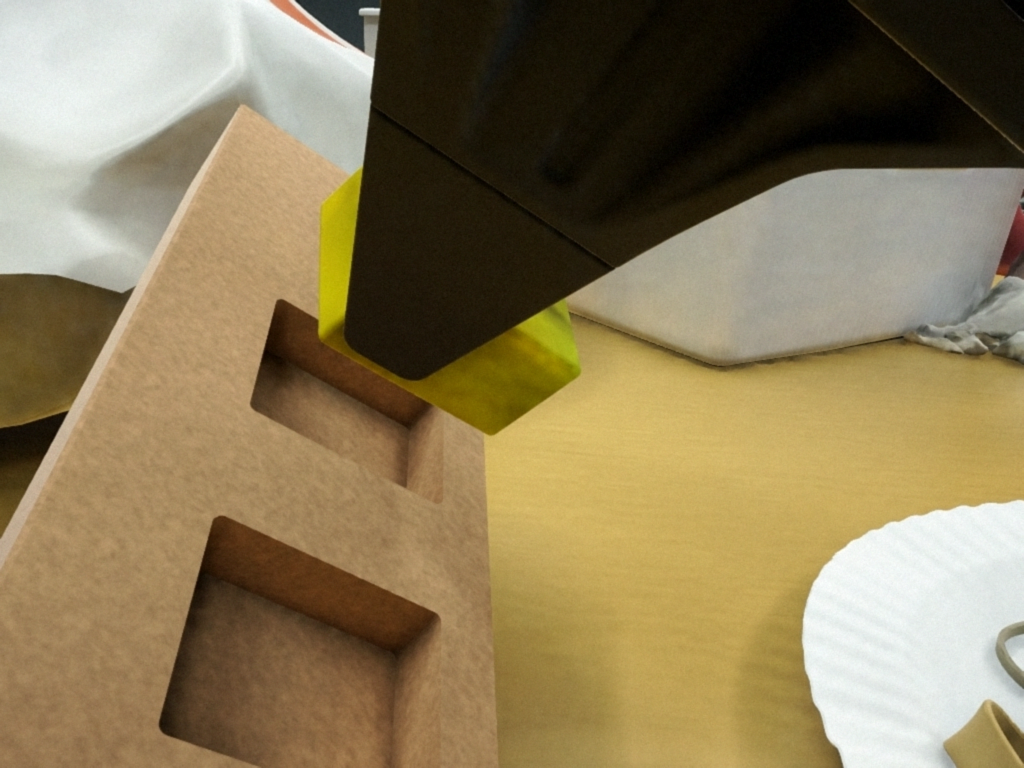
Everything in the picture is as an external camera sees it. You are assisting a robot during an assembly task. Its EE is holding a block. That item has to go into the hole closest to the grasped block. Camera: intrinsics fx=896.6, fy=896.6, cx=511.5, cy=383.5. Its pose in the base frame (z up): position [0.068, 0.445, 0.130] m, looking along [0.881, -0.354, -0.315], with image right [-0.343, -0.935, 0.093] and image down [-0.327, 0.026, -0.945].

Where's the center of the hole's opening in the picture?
[357, 398]

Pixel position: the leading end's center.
[405, 323]

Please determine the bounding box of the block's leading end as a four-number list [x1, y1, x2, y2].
[311, 204, 492, 440]

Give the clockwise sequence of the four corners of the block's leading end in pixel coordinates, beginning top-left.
[317, 204], [475, 309], [492, 440], [311, 341]

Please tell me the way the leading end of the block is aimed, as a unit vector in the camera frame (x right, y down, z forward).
[-0.72, 0.51, 0.46]

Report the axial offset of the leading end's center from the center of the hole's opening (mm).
18.8

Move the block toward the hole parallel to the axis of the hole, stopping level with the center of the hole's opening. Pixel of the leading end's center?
[335, 405]

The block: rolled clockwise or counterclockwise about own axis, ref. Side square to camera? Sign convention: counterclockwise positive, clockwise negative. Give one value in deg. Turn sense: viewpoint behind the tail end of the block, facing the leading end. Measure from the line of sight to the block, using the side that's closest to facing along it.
34

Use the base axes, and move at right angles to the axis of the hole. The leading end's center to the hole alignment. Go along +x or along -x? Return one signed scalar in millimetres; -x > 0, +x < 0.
-3.9

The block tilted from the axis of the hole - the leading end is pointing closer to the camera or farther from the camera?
Farther

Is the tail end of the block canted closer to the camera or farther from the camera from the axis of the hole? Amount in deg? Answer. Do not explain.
3° closer

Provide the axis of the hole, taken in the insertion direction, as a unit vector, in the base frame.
[0.40, 0.44, -0.80]

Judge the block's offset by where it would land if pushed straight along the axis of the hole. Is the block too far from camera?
No

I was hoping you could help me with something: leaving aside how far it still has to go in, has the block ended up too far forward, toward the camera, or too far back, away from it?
forward

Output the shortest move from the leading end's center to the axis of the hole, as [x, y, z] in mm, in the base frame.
[3.9, -4.2, -0.4]

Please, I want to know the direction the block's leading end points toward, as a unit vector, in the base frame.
[0.49, 0.53, -0.70]

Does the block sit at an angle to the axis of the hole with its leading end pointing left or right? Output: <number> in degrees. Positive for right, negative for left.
-9

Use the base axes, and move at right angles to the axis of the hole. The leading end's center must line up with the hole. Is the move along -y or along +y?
-y

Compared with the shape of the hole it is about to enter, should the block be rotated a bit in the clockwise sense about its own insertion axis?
Yes

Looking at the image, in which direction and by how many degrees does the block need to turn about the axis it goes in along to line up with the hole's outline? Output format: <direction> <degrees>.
clockwise 10
